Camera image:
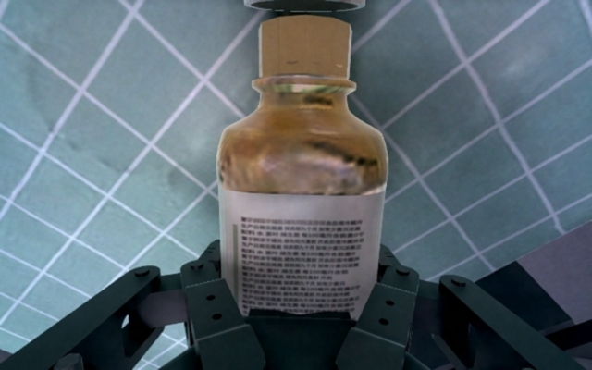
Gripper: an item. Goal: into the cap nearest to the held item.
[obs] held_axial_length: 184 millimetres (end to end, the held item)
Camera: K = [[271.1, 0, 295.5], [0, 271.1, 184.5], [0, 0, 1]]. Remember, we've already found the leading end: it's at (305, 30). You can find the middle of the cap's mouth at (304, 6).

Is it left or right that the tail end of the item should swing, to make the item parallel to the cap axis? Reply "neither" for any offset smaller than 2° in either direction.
neither
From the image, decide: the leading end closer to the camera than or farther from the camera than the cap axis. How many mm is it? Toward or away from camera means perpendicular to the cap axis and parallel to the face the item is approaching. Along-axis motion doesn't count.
Hard to tell from this view: probably between 2.0 mm closer and 12.0 mm farther. A closer look or another angle would help.
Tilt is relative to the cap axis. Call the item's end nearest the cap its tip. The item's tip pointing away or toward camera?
away
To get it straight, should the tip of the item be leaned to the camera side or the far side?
Lean it 12.8° to the camera side.
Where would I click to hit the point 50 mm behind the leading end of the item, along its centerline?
(301, 159)
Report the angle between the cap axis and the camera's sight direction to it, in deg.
84.9°
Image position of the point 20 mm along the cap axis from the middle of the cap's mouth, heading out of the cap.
(302, 68)
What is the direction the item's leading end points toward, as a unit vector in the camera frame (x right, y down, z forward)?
[0.02, -0.96, -0.27]
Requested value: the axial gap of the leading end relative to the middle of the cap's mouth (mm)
7.0 mm
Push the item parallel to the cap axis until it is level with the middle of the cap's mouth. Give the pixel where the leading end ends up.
(305, 8)
